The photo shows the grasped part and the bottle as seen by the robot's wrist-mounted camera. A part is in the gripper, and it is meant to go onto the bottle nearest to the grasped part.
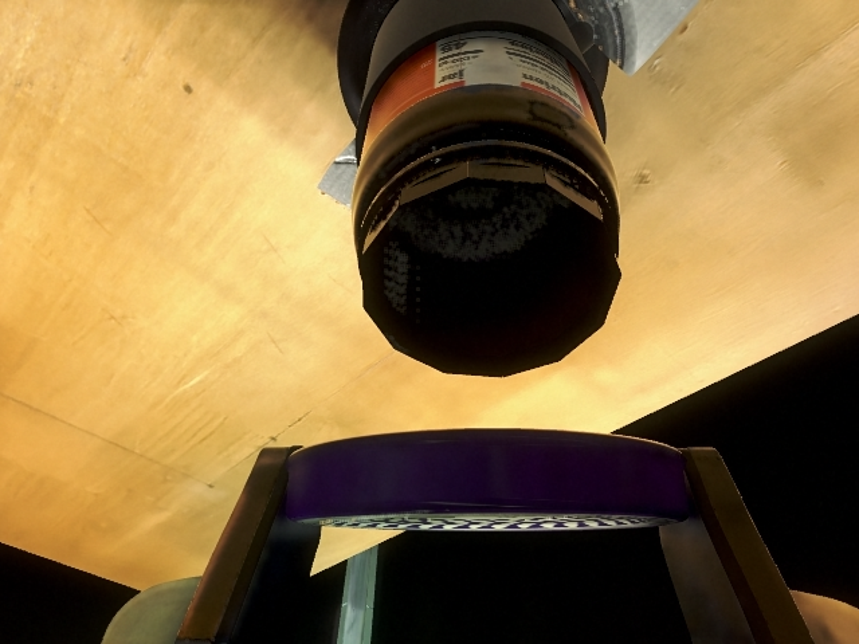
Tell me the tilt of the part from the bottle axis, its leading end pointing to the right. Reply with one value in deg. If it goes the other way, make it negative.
1
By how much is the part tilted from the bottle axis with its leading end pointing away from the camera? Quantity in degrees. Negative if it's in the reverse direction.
-25
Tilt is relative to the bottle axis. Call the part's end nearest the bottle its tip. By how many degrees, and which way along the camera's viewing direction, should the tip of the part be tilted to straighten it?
25° away from the camera
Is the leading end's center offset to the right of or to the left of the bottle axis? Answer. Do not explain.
left
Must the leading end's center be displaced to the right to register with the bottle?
yes
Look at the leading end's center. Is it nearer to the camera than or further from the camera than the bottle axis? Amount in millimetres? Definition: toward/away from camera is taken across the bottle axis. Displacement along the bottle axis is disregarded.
further, 0.3 mm
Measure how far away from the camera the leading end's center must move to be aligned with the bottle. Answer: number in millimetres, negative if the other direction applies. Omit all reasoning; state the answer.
-0.3
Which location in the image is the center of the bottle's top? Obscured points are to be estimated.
(487, 292)
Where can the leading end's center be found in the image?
(480, 466)
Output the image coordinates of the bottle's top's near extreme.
(484, 176)
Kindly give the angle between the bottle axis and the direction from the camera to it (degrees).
40°
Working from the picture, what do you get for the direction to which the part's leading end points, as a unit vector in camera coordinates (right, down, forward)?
[0.01, -0.93, 0.37]
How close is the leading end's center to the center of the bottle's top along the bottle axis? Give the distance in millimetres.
47.0 mm
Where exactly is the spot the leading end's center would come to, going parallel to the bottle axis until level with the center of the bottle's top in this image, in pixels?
(475, 293)
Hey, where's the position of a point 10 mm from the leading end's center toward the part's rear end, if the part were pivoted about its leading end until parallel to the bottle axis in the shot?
(482, 518)
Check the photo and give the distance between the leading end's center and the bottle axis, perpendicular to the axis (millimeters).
2.8 mm
